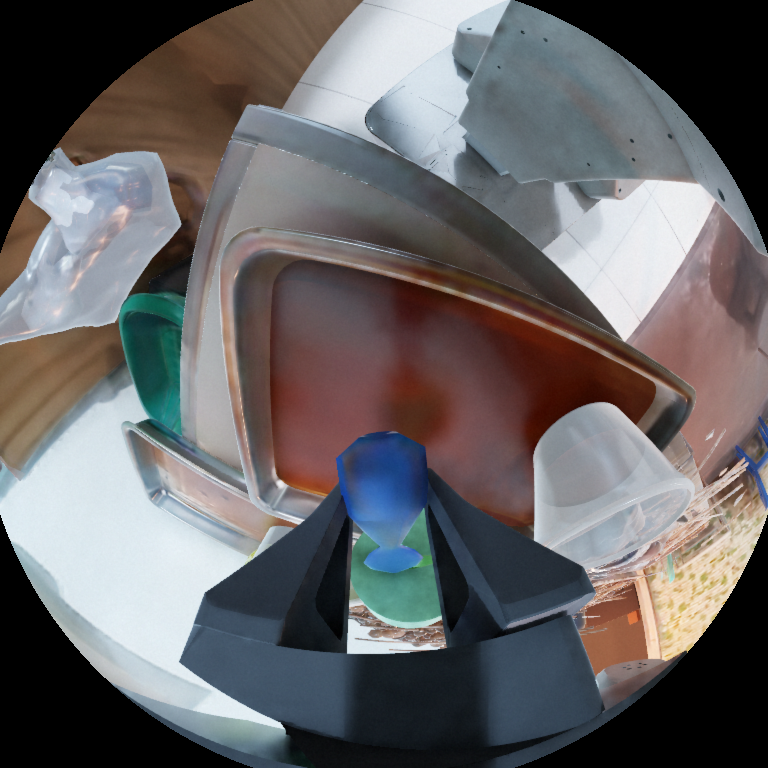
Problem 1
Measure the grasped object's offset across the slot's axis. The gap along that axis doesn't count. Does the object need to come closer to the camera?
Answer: No.

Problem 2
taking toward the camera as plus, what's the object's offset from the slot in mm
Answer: +5.3 mm

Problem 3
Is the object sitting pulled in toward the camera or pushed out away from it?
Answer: Pulled in toward the camera, 5.3 mm.

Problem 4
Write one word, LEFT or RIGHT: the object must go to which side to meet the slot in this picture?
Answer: RIGHT

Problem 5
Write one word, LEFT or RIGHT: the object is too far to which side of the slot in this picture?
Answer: LEFT
